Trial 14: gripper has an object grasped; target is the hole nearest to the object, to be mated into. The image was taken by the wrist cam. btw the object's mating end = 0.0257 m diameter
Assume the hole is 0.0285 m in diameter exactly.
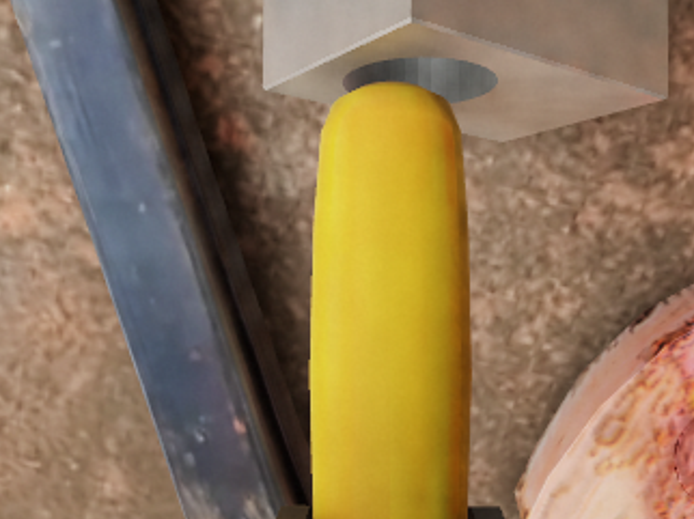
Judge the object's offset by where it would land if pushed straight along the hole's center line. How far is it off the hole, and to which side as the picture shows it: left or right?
5.2 mm to the left

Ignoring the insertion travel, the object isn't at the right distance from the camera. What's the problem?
It's too close to the camera.

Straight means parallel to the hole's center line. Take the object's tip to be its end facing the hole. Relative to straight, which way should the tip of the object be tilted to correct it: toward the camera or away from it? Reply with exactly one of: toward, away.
toward
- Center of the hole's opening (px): (419, 83)
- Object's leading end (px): (391, 94)
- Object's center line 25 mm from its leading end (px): (390, 231)
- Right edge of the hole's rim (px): (497, 82)
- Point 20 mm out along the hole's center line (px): (418, 191)
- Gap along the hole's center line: 3.5 mm
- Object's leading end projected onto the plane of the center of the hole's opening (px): (391, 74)
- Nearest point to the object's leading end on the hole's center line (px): (419, 102)
